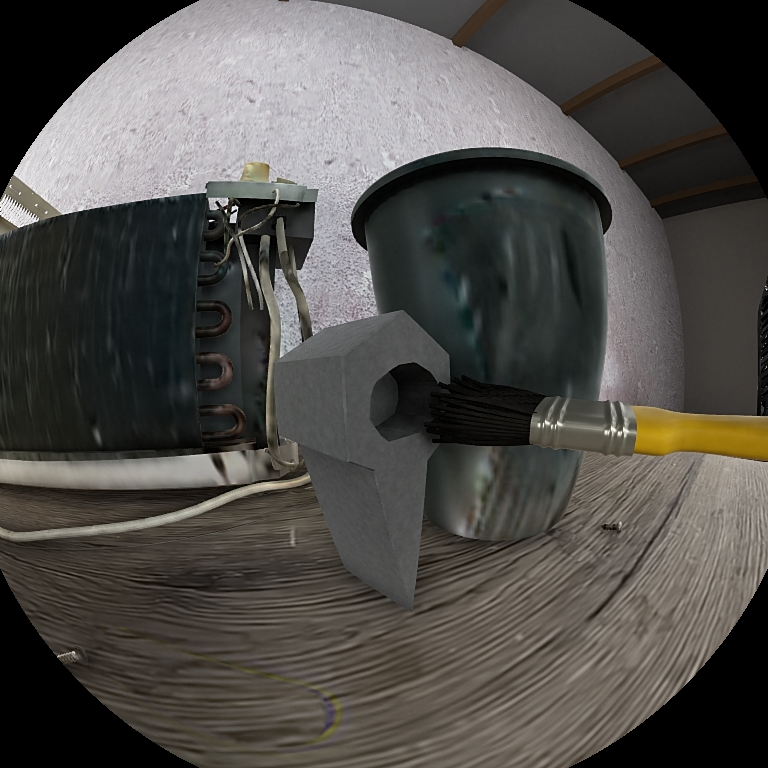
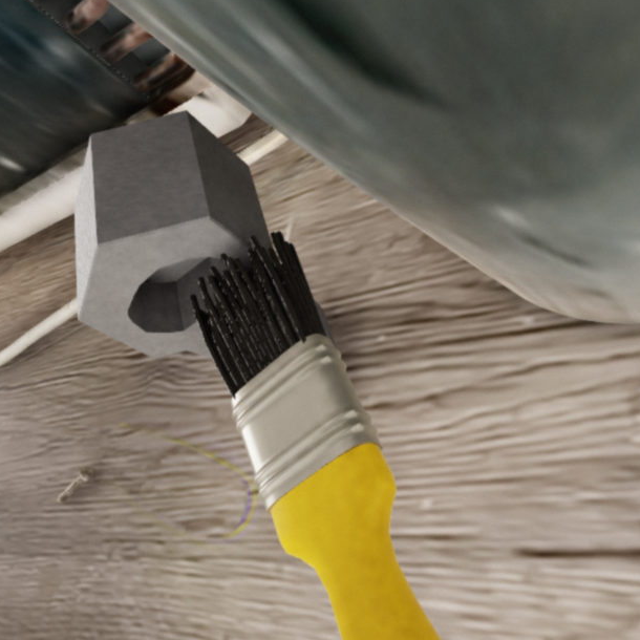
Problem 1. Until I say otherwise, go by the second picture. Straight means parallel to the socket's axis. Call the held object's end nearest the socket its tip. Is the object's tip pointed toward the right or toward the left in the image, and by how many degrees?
Toward the left, 6.0°
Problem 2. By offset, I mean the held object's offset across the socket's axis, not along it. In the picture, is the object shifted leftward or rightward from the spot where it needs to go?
It's shifted rightward.
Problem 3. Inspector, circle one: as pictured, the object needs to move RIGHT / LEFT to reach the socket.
Left
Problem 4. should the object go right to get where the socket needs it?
no
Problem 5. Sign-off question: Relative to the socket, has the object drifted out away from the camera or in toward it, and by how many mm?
In toward the camera, 5.5 mm
